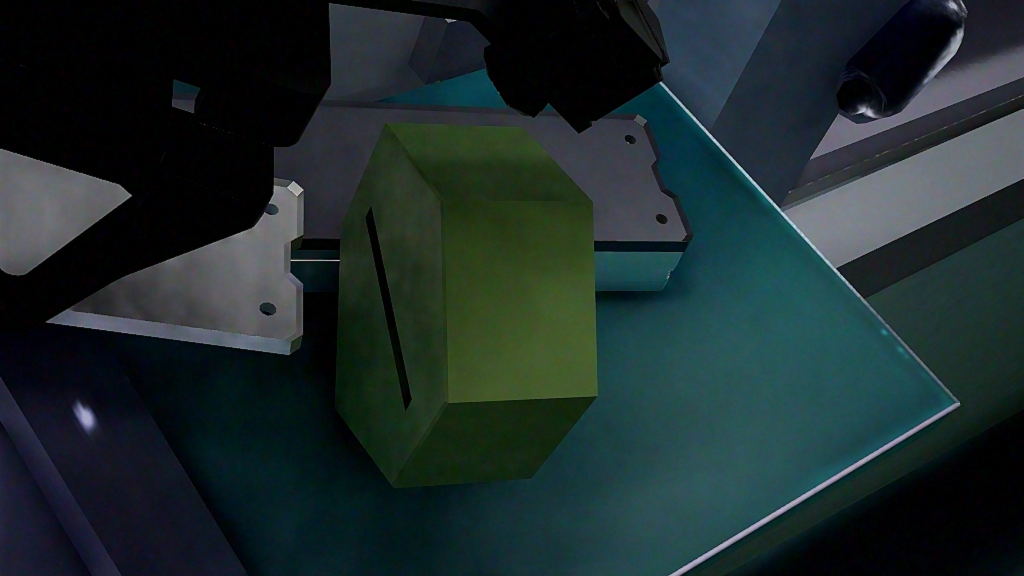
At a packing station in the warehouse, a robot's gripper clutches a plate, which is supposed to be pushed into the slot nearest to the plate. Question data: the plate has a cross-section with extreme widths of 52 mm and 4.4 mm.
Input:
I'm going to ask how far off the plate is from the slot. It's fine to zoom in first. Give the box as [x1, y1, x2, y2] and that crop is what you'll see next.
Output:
[10, 0, 550, 540]
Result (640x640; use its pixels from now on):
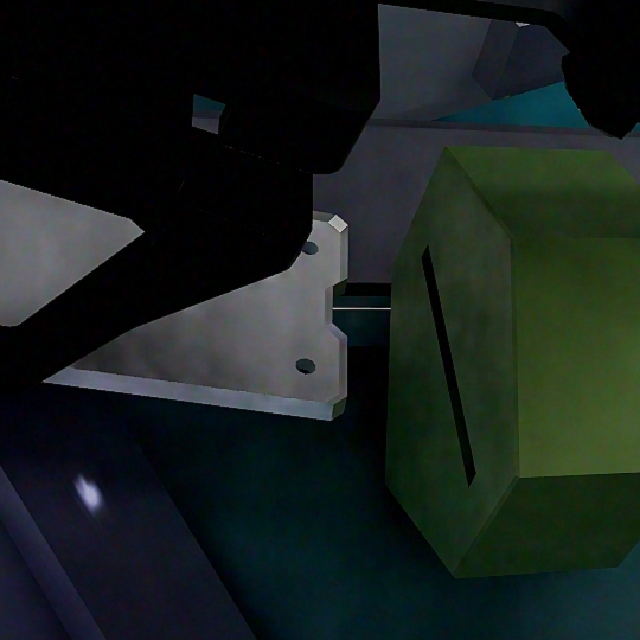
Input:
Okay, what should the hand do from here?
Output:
Tilt the plate's back end 9° down in the image and 6° toward the camera, pivoting on its leading end. Turn it 10° clockwise, as seen from its back end. Shift the plate 9 mm down in the image and 11 mm toward the camera. Then push it straight in.
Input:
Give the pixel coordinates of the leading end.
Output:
x=346, y=314
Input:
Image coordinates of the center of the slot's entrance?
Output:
x=447, y=361
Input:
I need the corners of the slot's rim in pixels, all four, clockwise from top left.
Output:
x=427, y=242, x=476, y=474, x=468, y=487, x=421, y=257
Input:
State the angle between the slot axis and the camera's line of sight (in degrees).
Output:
71°
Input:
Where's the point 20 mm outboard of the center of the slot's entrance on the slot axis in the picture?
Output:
x=348, y=363
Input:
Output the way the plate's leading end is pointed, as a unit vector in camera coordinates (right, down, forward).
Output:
[0.95, 0.15, 0.29]
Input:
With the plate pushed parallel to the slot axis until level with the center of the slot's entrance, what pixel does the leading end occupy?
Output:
x=429, y=313
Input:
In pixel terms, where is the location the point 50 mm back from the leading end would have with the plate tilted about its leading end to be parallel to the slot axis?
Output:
x=85, y=315
